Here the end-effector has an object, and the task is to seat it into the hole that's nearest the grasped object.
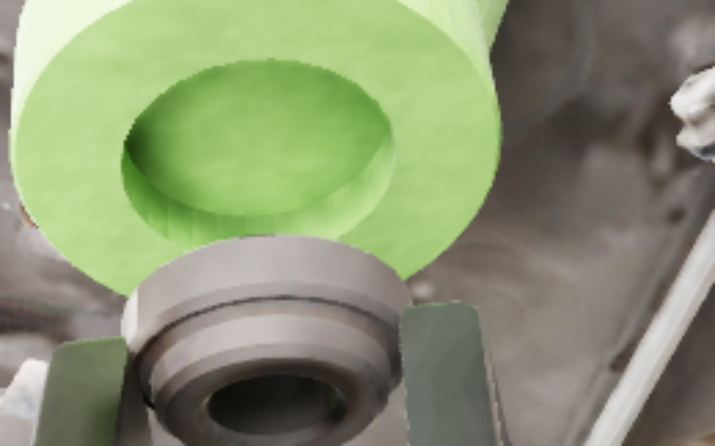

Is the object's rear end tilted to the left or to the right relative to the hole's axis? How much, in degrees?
1 deg left

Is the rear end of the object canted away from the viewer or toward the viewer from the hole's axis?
Away

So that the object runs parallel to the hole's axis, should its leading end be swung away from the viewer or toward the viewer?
Away
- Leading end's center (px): (267, 311)
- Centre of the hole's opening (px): (259, 166)
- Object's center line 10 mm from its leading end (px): (272, 412)
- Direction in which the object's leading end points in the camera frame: [-0.07, -0.86, 0.50]
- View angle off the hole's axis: 45 deg
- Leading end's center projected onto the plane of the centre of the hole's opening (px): (257, 170)
